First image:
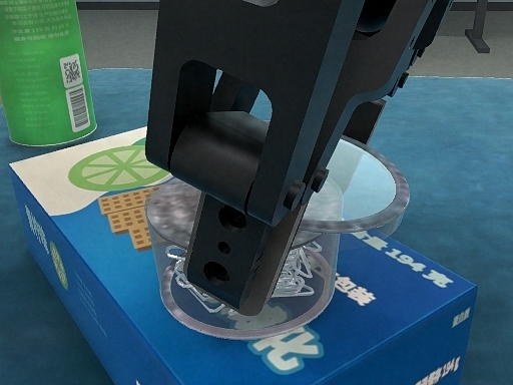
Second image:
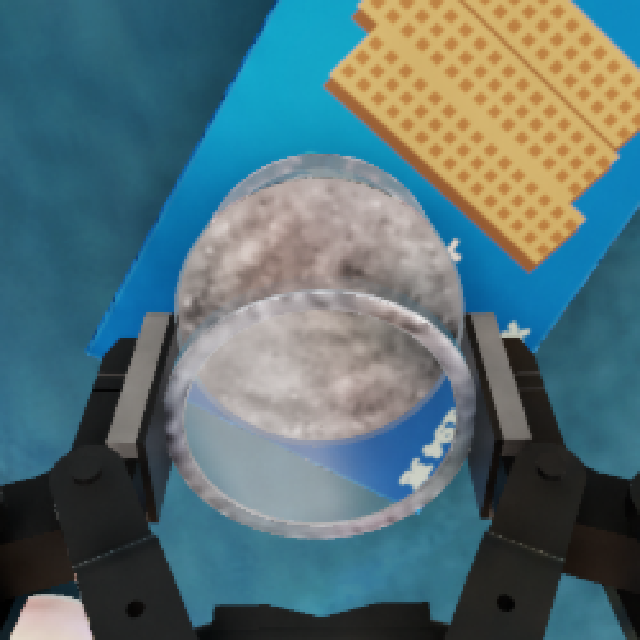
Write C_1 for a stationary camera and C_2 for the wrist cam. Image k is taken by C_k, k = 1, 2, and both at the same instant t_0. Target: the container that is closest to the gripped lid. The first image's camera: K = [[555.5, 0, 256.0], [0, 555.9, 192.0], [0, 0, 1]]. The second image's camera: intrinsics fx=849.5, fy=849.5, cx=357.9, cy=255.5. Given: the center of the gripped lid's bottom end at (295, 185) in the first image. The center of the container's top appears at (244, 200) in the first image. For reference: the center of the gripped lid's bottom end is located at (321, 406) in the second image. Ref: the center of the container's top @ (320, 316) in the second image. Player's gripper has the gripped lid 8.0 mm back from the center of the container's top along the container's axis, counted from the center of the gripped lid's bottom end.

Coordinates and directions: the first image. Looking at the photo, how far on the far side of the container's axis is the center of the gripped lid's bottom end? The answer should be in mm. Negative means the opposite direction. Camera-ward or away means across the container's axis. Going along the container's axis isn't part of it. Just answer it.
-6.4
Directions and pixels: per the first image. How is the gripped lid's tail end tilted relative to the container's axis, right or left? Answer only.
Right
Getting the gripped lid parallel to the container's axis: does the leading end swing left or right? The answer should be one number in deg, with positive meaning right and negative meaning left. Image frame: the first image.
10
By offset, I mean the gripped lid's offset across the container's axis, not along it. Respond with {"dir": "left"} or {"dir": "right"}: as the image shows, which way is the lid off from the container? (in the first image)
{"dir": "right"}
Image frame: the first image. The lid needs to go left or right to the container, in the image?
Left
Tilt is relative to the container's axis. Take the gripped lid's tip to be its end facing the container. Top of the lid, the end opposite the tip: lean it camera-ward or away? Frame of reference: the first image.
Away
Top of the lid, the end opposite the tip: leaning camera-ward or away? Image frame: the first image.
Camera-ward
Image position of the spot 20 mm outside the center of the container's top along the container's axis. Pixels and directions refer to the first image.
(241, 137)
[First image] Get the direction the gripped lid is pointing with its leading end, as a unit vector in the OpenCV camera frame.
[-0.15, 0.85, 0.50]
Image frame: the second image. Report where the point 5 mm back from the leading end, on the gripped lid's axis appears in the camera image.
(321, 422)
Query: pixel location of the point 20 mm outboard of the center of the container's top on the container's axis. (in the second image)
(319, 357)
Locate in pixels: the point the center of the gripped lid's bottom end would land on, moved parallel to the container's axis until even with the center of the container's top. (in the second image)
(321, 388)
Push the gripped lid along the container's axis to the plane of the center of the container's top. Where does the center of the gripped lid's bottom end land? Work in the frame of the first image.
(295, 210)
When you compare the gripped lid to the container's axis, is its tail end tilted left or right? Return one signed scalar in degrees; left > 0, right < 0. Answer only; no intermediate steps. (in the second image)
-1
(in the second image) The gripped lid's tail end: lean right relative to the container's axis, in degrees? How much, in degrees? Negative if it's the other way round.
1
